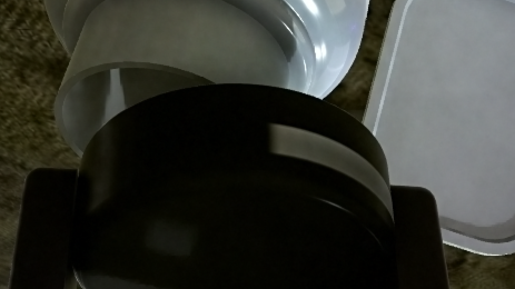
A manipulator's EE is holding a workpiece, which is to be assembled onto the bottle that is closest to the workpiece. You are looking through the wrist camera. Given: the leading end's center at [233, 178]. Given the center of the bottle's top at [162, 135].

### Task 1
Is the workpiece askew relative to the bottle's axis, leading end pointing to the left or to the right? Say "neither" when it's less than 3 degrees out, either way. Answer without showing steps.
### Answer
Left
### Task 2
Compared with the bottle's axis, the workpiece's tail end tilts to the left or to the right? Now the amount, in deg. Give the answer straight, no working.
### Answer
11 degrees right
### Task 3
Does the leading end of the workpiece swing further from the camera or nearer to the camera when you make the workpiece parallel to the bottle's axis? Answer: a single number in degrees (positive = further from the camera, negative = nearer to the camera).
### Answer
-3
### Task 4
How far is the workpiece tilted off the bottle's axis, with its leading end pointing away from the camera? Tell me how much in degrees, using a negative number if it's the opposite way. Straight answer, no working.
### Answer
+3
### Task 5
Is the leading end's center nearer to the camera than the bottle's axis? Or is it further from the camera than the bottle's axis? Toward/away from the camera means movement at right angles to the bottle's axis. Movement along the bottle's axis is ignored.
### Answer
Nearer
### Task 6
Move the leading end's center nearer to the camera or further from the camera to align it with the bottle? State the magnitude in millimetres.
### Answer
8 mm further
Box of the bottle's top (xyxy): [54, 61, 270, 199]
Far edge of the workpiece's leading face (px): [209, 255]
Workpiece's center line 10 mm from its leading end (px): [233, 244]
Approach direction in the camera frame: [0.20, -0.77, 0.61]
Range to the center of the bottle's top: 15.2 cm
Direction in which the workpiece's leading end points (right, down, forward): [0.00, -0.78, 0.63]
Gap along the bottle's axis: 9 mm
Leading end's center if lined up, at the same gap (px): [147, 186]
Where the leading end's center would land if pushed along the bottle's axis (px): [246, 125]
